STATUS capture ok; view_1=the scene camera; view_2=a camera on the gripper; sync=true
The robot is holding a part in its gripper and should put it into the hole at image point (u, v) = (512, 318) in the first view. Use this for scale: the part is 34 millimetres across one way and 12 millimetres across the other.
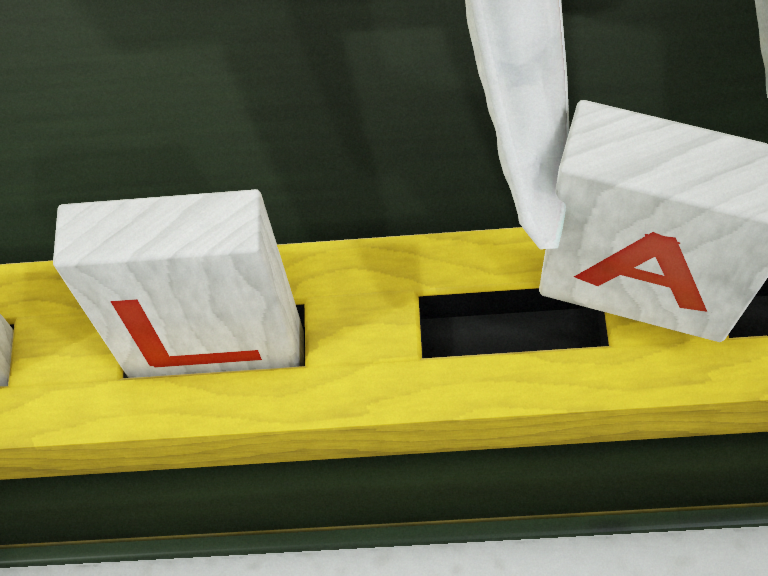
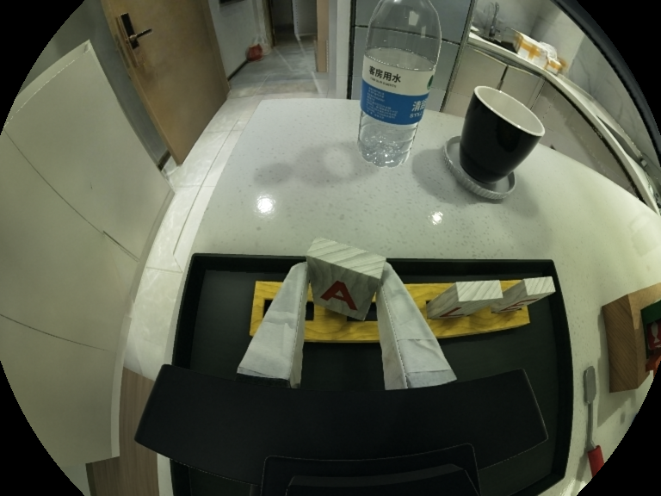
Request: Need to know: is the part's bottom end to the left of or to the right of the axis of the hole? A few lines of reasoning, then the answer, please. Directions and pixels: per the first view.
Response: Bottom at (636, 289), hole at (512, 318)
Gap along the axis ≈ 12.4 mm
Pushed straight in, it lands at (629, 318)
Its miss has a component of 116.4 px to the right
Scale that way ≈ 5.29 px/mm
Offset = 116.4 / 5.29 = 22.0 mm
Answer: right
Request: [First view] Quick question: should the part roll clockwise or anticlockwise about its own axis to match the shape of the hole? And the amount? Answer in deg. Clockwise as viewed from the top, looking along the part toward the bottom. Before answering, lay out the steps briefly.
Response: Across its bottom, its midline runs from (545, 265) to (730, 313)
Matched to the hole, that would run from (543, 295) to (731, 283)
So it's rolled about 20° clockwise
Answer: 20° anticlockwise
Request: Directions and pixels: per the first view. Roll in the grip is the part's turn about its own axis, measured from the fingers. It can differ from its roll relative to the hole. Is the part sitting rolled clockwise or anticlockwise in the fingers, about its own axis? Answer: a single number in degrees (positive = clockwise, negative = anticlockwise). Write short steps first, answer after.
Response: Across its bottom, its midline runs from (545, 265) to (730, 313)
Square in the fingers, that would run from (543, 295) to (731, 283)
So it's rolled about 19° clockwise
Answer: 19
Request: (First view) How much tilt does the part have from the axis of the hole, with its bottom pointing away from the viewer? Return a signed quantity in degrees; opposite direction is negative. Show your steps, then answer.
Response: Bottom at (636, 289)
50 mm back along its center line: (681, 179)
If it were straight, that would be at (673, 135)
The difference has a component of 40.0 px toward the viewer
At about 5.81 px/mm, that's 40.0 / 5.81 = 6.9 mm
Its top leans asin(6.9 / 50) = 8° that way, so its bottom points away from the viewer
Answer: 8
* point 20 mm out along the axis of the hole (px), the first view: (514, 270)
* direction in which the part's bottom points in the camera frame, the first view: [0.07, 0.32, 0.95]
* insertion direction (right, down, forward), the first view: [0.07, 0.45, 0.89]
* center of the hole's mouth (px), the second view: (372, 311)
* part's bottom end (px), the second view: (341, 304)
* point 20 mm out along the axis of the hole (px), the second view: (378, 304)
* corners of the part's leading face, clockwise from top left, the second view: (319, 288), (369, 304), (363, 321), (312, 303)
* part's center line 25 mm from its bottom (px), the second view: (343, 287)
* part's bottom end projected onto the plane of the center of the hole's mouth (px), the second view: (340, 308)
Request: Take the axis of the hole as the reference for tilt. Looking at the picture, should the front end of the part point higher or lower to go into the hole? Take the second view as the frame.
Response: higher
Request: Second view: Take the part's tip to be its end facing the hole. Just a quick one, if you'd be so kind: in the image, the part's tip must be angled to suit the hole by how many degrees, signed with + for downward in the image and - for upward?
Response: -8°
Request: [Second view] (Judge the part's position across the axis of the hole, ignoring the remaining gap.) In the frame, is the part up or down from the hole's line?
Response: It's up from the line in the frame.
